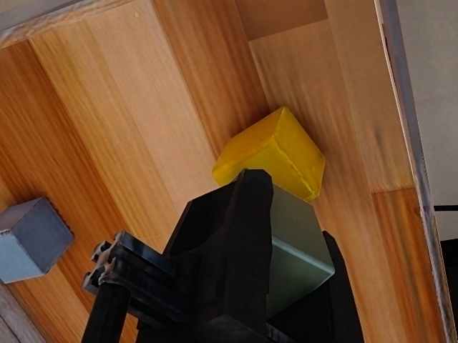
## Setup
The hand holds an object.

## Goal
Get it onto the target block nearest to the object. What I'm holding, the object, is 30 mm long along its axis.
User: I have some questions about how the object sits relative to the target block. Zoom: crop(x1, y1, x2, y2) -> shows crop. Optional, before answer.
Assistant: crop(140, 103, 380, 343)
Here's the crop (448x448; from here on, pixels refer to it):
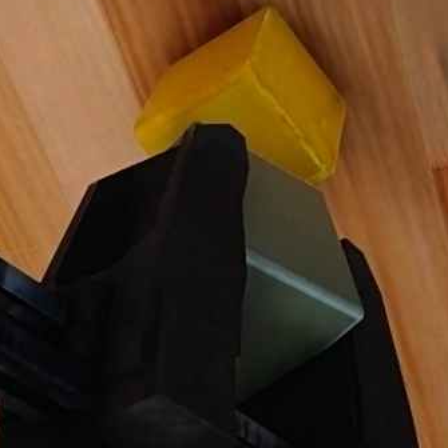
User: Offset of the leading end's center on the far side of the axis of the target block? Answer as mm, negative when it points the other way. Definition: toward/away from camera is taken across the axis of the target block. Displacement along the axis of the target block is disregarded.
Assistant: -0.4
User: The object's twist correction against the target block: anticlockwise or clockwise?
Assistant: The twist correction is clockwise.
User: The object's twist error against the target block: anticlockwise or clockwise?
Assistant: The twist error is anticlockwise.
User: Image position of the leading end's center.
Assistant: [209, 208]
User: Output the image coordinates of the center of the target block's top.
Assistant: [229, 156]
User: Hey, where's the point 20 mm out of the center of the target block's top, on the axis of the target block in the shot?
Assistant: [206, 217]
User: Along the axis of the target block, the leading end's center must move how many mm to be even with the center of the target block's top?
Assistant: 18.0 mm
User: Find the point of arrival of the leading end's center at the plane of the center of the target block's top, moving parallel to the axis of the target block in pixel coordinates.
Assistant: [229, 154]
